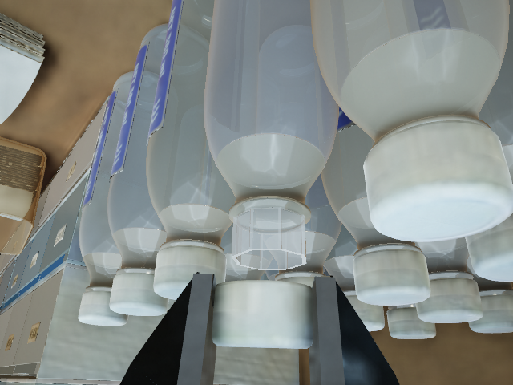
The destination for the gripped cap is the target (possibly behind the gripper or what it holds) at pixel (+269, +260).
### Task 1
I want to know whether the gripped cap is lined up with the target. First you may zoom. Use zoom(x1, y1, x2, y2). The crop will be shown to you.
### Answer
zoom(190, 210, 350, 370)
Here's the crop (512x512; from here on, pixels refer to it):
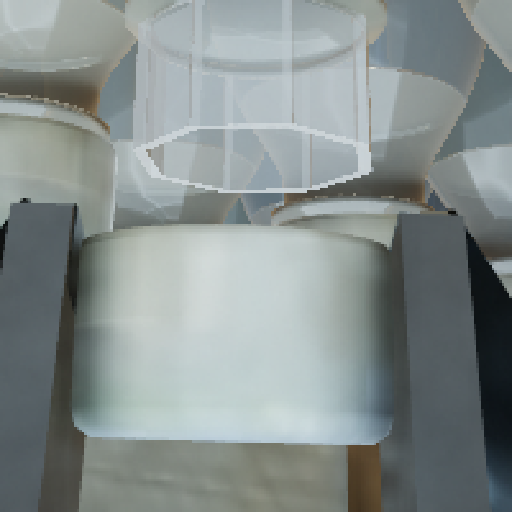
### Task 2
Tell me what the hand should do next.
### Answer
Tilt the gripped cap's tail end 5° toward the viewer, pivoting on its leading end. Shift the gripped cap 2.0 mm to the right and 2.7 mm away from the viewer. Then guide it straight on.
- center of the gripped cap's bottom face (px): (234, 249)
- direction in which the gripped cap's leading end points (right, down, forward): [0.03, -0.93, 0.37]
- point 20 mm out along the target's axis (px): (252, 353)
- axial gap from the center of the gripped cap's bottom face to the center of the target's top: 10.2 mm
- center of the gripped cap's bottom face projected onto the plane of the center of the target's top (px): (236, 153)
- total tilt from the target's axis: 5°
